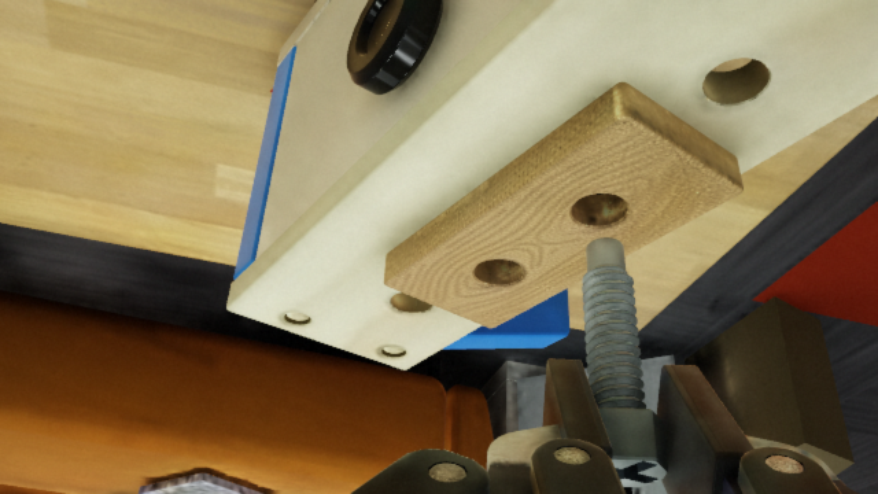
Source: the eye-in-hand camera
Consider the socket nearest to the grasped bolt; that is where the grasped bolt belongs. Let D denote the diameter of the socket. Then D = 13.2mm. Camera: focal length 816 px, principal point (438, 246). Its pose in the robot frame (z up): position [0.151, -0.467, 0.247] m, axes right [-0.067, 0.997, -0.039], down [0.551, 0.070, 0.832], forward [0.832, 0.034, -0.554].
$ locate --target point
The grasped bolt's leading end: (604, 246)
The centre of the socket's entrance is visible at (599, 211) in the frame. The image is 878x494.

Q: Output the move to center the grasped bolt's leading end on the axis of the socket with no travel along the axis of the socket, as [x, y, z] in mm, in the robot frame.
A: [1.9, 0.1, 0.0]
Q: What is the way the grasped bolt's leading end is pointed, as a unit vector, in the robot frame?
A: [0.00, 0.00, -1.00]
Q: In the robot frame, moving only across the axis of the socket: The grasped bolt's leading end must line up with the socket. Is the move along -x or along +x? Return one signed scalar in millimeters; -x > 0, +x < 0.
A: -1.9
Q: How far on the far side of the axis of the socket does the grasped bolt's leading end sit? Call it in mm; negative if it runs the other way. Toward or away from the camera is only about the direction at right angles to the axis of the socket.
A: -1.8
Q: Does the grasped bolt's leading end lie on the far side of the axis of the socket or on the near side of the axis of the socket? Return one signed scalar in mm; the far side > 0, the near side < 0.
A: -1.8
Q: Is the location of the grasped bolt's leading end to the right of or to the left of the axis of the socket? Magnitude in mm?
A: 0.4 mm right
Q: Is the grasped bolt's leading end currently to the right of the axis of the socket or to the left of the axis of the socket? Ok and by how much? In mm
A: 0.4 mm right
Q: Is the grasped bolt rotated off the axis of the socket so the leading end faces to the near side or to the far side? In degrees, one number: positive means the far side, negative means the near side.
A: 0
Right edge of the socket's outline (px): (628, 208)
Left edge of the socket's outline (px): (571, 214)
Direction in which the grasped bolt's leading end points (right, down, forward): [0.04, -0.83, 0.55]
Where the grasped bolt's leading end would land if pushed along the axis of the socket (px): (601, 206)
